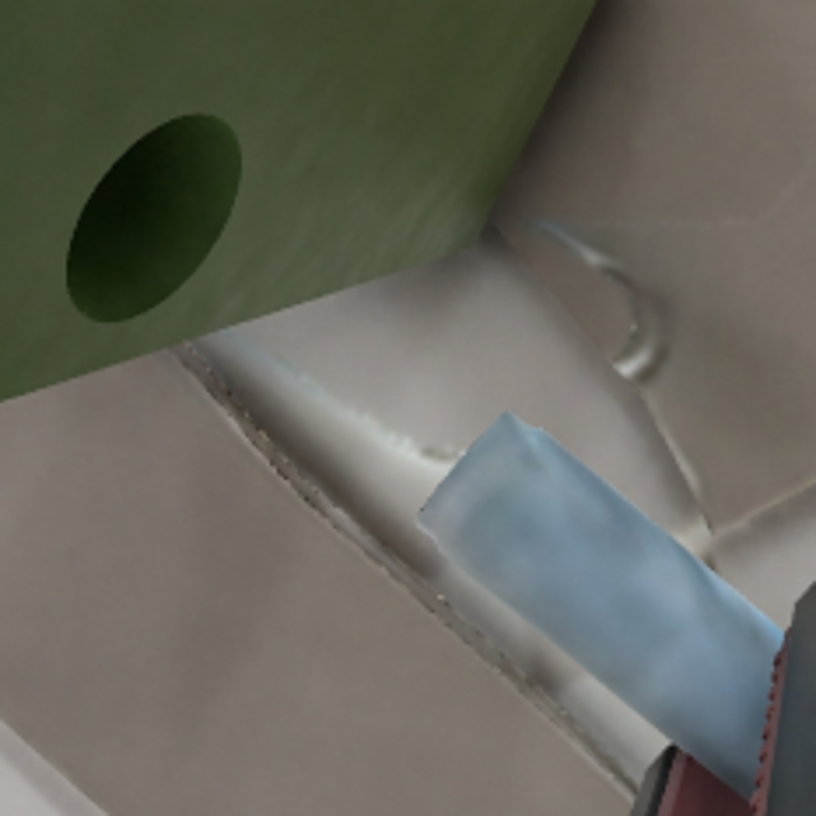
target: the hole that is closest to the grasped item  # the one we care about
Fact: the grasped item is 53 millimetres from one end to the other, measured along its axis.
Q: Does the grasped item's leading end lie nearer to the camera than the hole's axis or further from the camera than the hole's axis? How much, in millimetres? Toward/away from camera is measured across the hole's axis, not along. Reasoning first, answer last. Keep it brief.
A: Leading end at (457, 464), hole at (157, 222)
Gap along the axis ≈ 33.1 mm
Pushed straight in, it lands at (182, 248)
Its miss has a component of 35.5 px further from the camera
Scale that way ≈ 5.76 px/mm
Offset = 35.5 / 5.76 = 6.2 mm
=> 6.2 mm further
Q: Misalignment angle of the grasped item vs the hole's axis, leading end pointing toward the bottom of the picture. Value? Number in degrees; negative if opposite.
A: -1
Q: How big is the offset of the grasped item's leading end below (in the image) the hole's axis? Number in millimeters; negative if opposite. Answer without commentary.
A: 0.5
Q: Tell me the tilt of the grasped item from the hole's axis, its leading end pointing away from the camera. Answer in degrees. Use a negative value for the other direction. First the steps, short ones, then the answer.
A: If it were straight, the grasped item would be seen about 76° from end-on
It's seen about 83° from end-on
Its rear end leans 83 - 76 = 7° further from the camera, so its leading end points nearer to the camera
=> -7
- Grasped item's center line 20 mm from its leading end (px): (619, 597)
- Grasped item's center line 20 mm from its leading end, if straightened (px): (622, 592)
